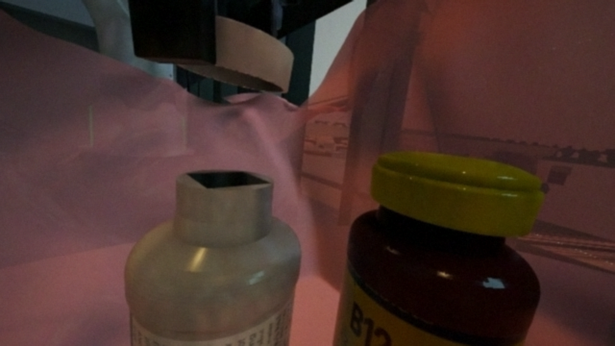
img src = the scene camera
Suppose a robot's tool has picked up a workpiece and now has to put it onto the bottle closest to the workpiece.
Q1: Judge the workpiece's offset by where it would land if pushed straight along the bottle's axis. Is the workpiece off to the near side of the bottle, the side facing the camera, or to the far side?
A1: far

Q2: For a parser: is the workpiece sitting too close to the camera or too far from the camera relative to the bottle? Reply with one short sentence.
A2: It is too far from the camera.

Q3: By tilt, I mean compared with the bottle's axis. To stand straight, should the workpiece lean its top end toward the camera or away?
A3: away

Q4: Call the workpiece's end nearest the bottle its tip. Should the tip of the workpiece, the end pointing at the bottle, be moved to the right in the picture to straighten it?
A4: Yes

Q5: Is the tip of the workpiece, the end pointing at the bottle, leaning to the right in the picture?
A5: No

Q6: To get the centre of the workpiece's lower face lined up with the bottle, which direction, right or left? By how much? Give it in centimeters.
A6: Left, 0.05 cm
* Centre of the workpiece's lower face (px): (235, 79)
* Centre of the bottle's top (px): (228, 178)
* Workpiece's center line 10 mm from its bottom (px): (239, 49)
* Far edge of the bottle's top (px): (229, 169)
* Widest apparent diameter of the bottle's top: 98 px
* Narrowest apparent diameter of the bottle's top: 21 px
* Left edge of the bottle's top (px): (176, 176)
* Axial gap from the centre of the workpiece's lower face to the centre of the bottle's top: 3.44 cm
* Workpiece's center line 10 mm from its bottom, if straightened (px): (236, 49)
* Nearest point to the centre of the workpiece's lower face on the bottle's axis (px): (233, 70)
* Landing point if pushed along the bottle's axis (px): (230, 171)
